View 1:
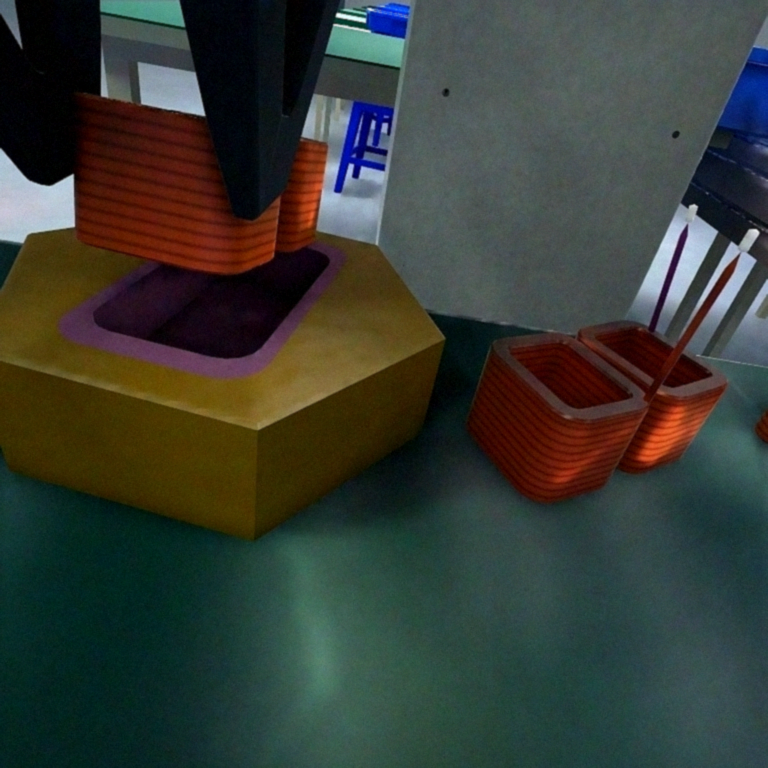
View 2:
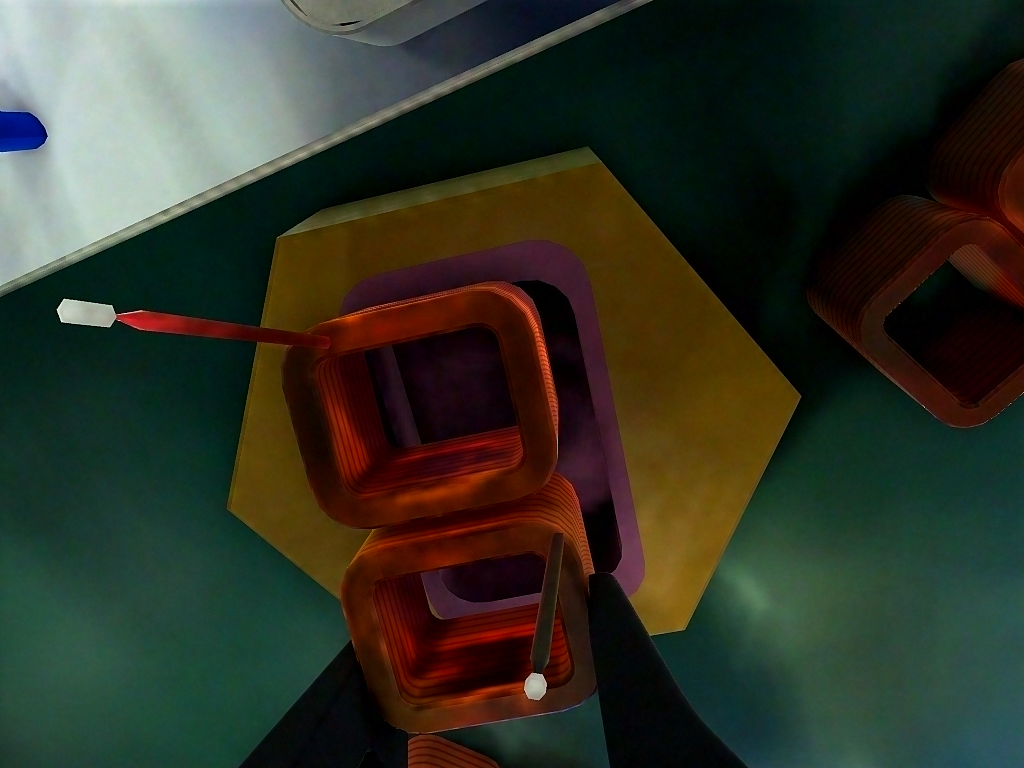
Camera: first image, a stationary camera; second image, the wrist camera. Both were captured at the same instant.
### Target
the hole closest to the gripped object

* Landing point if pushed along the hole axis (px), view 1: (216,273)
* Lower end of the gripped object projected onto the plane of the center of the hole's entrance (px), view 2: (472,447)
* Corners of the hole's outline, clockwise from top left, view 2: (356,316), (565,271), (628,577), (450,608)
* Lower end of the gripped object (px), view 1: (215,240)
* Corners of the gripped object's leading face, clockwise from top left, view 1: (56,239), (207,215), (320,241), (228,280)
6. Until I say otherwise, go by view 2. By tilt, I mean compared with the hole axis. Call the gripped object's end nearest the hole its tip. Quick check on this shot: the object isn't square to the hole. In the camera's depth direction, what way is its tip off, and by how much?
Away from the camera, 11°
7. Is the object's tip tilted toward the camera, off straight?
No.
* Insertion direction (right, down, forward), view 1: [-0.16, 0.80, 0.57]
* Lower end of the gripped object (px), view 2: (469,470)
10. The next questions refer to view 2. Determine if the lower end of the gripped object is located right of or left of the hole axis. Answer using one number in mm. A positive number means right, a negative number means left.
-4.8
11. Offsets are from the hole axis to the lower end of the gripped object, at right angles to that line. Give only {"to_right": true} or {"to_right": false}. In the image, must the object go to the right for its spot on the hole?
{"to_right": true}
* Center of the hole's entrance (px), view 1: (229,282)
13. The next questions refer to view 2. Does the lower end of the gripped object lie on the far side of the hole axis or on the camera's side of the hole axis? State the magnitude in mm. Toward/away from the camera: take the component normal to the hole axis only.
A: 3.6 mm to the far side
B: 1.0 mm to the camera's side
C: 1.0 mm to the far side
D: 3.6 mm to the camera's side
B
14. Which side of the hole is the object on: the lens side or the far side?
the lens side
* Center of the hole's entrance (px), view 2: (502,456)
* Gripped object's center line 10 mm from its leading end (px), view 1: (219,190)
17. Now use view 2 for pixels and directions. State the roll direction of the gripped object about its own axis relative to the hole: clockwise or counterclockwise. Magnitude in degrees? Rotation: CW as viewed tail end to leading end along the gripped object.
0°
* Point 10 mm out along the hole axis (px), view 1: (229,236)
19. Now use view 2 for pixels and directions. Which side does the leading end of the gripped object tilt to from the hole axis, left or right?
Right
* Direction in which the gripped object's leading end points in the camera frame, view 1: [-0.19, 0.90, 0.39]
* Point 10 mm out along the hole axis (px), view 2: (500,488)
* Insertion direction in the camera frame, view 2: [0.02, -0.38, 0.92]
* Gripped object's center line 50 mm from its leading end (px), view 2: (390,654)
